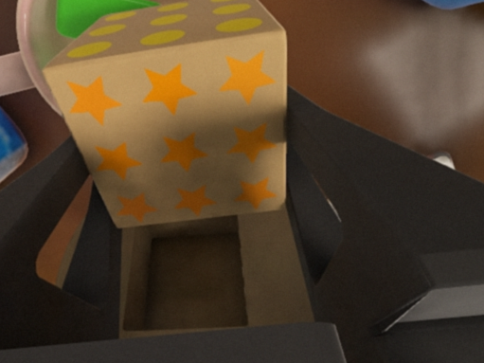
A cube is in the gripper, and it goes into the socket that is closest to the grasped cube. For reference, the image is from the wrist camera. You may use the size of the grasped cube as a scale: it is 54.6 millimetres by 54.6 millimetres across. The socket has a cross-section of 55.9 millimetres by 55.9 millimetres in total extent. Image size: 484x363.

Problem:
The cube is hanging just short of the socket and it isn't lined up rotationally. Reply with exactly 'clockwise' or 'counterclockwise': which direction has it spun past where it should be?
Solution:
counterclockwise

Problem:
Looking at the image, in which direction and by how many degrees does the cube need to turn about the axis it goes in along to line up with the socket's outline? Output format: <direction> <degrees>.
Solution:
clockwise 2

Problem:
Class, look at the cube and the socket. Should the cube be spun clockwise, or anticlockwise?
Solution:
clockwise

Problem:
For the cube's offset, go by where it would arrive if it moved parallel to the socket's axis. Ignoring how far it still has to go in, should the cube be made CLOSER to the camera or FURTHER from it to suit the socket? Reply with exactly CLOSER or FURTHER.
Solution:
CLOSER

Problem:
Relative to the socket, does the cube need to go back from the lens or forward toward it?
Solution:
Forward toward the lens, 14 mm.

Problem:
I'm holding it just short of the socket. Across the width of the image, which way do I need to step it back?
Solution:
To the left.

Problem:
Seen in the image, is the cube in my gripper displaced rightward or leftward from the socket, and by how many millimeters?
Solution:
Rightward, 19 mm

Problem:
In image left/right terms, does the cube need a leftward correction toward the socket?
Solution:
Yes

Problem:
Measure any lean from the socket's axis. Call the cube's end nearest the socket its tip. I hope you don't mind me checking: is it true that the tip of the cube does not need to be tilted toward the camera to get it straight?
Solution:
Yes

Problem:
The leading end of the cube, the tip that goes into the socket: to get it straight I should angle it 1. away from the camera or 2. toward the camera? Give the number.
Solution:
1

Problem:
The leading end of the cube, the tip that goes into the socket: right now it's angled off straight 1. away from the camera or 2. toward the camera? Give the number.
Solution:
2
